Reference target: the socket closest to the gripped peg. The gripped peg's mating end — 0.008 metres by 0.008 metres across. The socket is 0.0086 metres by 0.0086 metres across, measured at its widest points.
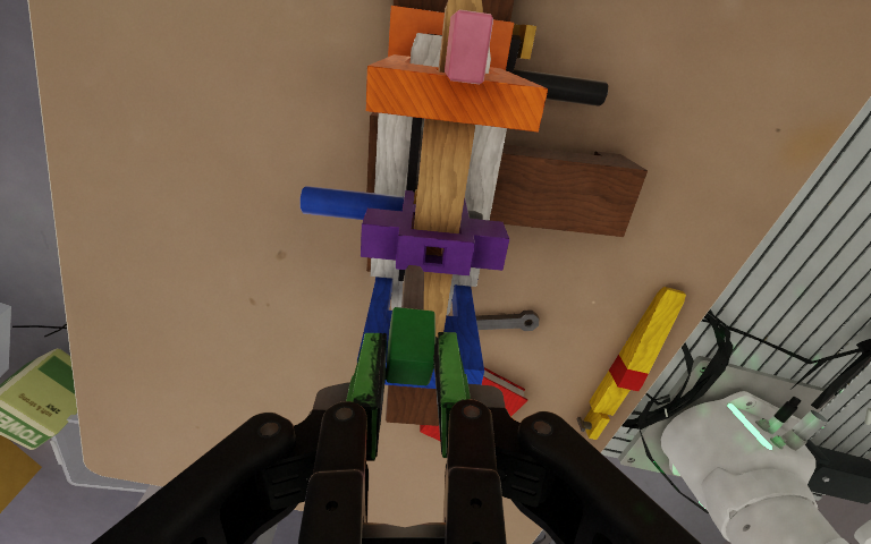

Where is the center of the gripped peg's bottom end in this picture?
[413, 269]
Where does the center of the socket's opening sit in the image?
[434, 256]
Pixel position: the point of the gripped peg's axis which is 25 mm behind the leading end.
[412, 313]
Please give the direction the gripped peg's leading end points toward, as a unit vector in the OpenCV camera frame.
[-0.01, -0.70, 0.72]
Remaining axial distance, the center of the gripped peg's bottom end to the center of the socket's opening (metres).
0.0188 m
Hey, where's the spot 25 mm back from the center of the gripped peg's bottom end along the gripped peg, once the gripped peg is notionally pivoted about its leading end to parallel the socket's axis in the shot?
[411, 300]
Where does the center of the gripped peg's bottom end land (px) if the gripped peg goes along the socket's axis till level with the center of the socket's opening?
[415, 250]
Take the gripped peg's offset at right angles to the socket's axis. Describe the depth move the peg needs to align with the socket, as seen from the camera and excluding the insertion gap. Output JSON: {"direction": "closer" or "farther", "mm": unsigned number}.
{"direction": "farther", "mm": 2.8}
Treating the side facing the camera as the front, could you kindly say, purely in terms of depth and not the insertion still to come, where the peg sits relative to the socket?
In front of it
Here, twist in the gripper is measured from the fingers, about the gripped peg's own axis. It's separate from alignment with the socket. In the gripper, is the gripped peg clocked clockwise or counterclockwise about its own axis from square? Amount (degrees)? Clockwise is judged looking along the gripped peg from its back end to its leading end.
7° clockwise
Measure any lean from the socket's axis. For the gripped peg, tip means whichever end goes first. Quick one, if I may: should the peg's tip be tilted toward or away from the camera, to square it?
Away
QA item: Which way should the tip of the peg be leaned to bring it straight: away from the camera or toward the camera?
The tip should be leaned 15° away from the camera.
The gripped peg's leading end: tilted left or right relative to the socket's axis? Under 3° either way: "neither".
neither
